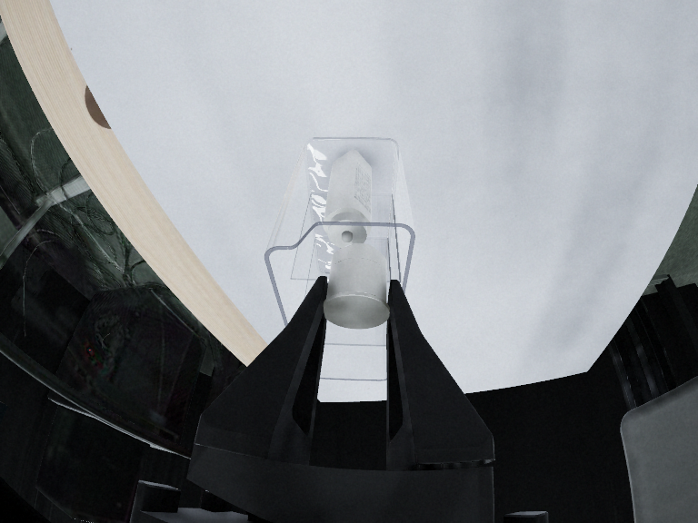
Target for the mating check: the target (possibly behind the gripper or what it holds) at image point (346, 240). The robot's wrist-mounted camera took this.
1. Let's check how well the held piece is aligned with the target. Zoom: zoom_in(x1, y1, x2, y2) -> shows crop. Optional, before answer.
zoom_in(280, 200, 410, 330)
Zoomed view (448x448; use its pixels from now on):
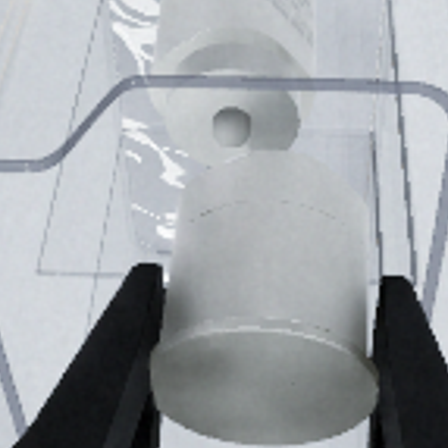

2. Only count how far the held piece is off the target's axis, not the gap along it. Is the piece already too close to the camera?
Yes

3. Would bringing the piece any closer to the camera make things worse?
Yes

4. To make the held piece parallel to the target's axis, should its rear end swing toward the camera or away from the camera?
toward

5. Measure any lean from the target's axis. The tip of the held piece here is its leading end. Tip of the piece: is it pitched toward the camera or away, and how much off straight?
Toward, 4°
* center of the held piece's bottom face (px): (272, 213)
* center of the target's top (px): (230, 140)
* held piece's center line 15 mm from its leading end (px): (266, 311)
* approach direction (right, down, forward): [0.05, -0.73, 0.68]
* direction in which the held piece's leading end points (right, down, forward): [0.07, -0.78, 0.63]
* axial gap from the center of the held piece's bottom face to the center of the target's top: 16 mm
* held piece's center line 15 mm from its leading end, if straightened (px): (269, 306)
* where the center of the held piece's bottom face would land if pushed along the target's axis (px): (275, 130)
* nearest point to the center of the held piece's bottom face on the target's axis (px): (223, 223)
